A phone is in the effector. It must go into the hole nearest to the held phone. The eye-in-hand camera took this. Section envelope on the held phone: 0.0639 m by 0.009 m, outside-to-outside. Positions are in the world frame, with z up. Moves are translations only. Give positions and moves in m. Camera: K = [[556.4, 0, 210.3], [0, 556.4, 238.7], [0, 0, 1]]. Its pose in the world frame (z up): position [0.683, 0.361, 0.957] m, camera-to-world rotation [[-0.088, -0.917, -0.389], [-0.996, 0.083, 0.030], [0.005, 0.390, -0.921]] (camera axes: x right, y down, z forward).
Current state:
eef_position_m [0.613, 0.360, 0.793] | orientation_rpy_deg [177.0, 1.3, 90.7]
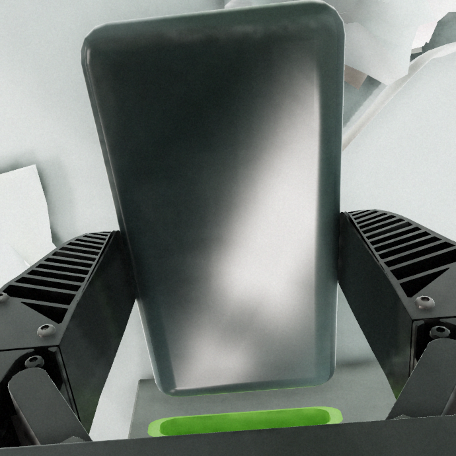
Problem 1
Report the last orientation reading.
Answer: [177.0, 1.3, 90.7]
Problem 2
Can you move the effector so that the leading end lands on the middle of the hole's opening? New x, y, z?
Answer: [0.595, 0.362, 0.790]
